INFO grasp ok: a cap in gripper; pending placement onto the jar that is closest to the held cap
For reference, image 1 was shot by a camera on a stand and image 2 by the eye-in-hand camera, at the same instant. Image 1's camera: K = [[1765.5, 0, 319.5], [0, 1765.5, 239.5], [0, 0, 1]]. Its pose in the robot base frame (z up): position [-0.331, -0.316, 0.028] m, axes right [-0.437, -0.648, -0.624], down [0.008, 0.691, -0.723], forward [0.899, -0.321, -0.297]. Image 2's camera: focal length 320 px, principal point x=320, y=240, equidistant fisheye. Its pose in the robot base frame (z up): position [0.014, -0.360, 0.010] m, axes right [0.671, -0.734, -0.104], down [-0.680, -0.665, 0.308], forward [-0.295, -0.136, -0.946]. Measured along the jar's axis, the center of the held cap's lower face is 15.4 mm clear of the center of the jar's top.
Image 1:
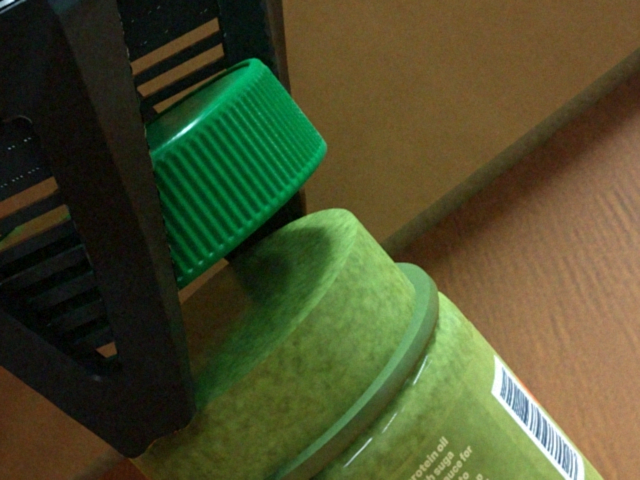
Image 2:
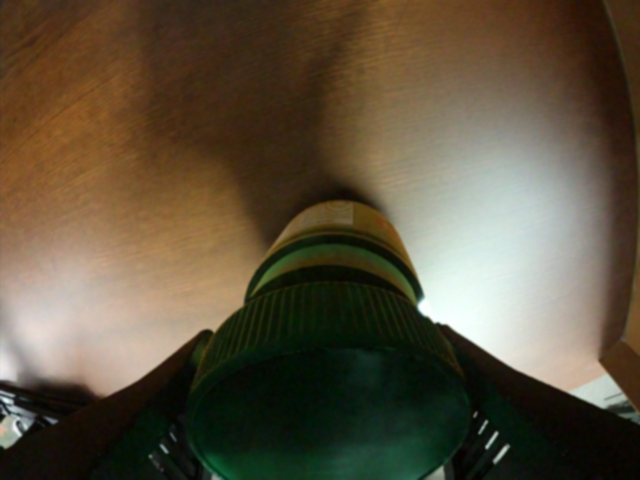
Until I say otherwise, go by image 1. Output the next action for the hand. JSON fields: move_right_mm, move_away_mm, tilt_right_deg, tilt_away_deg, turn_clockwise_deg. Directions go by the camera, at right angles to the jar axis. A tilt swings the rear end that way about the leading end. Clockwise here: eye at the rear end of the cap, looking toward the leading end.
{"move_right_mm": -0.8, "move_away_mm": 0.2, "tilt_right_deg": -5, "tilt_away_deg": -6, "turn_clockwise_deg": 0}
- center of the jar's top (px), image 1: x=227, y=320
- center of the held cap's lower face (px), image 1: x=175, y=256
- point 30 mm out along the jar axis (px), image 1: x=118, y=199
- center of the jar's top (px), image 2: x=330, y=355
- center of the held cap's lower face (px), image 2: x=326, y=392
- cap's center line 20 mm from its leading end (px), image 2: x=331, y=453
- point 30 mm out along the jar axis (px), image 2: x=320, y=432
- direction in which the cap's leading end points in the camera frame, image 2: [-0.03, -0.32, 0.95]
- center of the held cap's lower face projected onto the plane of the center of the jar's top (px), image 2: x=331, y=357
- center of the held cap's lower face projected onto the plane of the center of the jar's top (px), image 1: x=230, y=317

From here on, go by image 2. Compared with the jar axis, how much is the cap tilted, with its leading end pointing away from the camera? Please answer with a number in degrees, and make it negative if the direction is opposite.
0

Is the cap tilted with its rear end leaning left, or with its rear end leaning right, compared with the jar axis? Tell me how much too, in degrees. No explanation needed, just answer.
right, 8°
